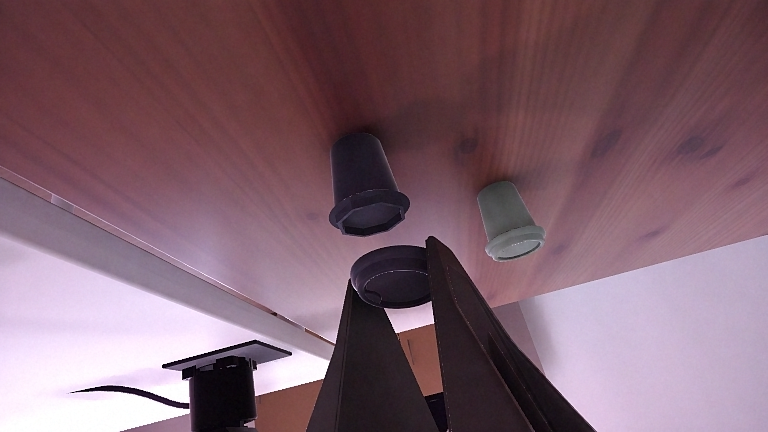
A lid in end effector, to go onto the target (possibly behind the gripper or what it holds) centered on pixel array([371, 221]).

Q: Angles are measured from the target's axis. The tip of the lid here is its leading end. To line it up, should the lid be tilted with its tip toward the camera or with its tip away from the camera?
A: Tilt it 12° with its tip toward the camera.
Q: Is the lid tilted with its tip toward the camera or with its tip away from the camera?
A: It's tilted 12° with its tip away from the camera.
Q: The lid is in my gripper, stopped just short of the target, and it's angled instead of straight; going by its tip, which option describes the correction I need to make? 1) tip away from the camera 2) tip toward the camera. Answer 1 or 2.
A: 2
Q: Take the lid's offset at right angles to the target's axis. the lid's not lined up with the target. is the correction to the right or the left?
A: to the left
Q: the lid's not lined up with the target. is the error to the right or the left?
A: to the right
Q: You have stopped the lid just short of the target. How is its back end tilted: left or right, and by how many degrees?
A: Left, 9°
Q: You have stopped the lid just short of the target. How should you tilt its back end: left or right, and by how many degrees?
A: Right, 9°
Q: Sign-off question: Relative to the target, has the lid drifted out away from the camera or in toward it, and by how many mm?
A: In toward the camera, 13 mm
